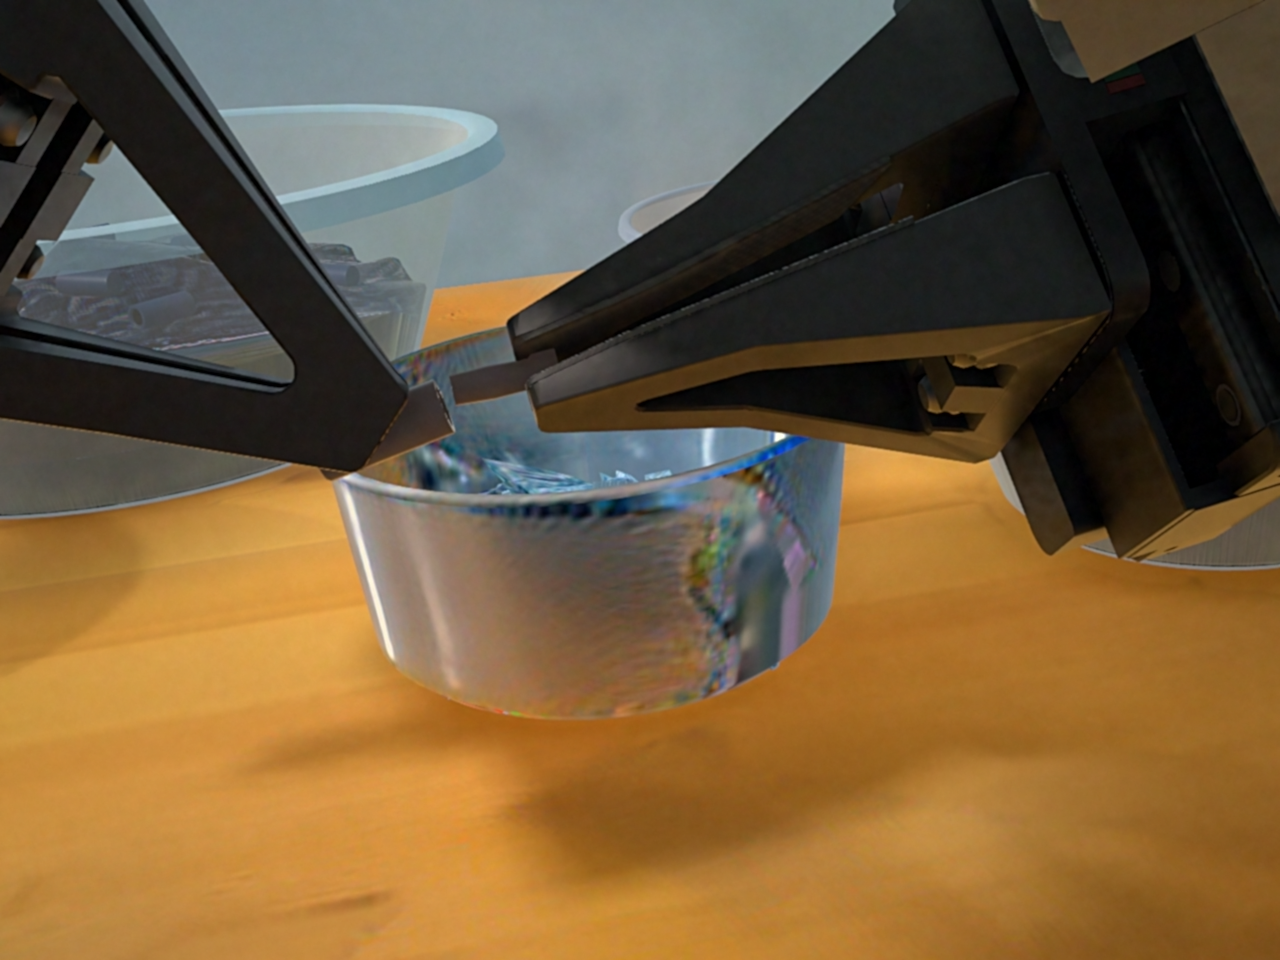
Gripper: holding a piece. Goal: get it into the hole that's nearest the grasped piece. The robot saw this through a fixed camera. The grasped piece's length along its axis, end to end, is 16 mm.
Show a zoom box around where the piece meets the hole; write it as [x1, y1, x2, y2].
[410, 300, 560, 450]
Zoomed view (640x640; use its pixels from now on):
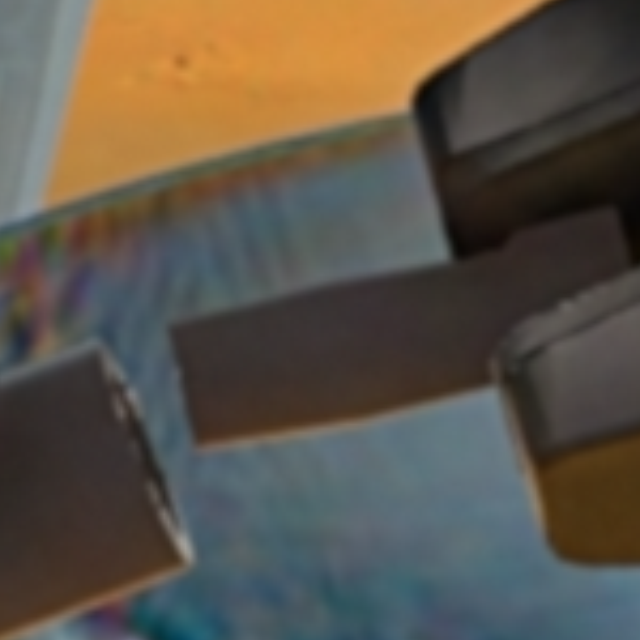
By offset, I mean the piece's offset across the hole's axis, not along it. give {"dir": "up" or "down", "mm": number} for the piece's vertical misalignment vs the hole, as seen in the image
{"dir": "up", "mm": 1.7}
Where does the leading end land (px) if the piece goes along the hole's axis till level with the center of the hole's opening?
[127, 407]
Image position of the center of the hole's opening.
[144, 452]
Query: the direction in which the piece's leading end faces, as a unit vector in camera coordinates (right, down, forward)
[-0.97, 0.22, -0.11]
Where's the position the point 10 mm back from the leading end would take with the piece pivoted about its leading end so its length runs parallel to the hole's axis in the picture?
[449, 284]
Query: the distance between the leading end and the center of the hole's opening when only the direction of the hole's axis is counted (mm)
1.9
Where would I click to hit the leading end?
[180, 387]
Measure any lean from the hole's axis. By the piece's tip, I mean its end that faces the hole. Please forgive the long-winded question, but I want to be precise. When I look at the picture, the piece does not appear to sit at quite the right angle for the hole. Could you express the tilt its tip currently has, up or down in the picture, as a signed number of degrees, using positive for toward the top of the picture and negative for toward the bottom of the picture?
+9°
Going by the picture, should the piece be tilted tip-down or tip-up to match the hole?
tip-down
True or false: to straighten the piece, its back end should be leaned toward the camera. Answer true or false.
true
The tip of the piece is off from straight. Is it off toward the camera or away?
toward
